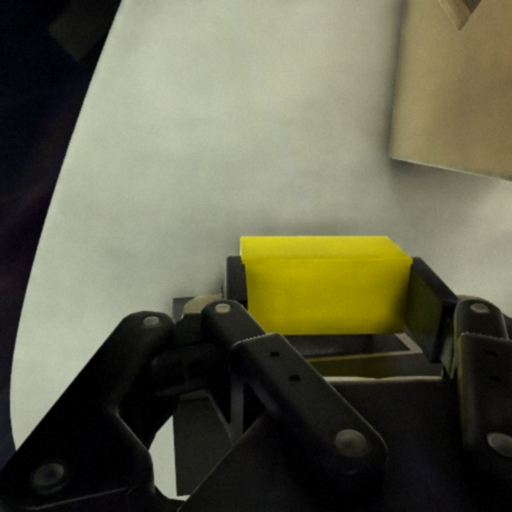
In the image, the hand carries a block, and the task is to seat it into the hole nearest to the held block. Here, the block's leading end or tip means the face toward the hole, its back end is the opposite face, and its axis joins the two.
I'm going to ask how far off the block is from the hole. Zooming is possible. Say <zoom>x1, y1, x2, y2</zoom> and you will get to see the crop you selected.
<zoom>170, 170, 480, 480</zoom>
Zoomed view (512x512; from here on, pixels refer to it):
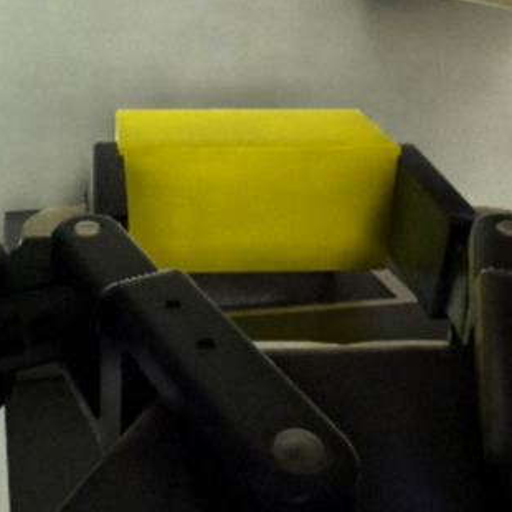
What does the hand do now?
Roll the block 7° counterclockwise, as seen from its back end. Then slide it straight in.
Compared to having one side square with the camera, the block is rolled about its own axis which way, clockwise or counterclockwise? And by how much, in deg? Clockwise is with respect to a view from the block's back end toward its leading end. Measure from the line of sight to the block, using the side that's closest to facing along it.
Counterclockwise, 12°
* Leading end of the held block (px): [241, 243]
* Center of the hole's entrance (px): [241, 274]
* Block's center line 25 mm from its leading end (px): [247, 143]
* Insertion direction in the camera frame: [-0.01, 0.96, 0.29]
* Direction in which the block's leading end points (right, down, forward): [-0.01, 0.95, 0.32]
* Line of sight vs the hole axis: 64°
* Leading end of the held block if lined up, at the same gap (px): [242, 243]
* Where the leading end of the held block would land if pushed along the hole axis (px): [240, 274]
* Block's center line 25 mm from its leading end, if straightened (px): [246, 142]
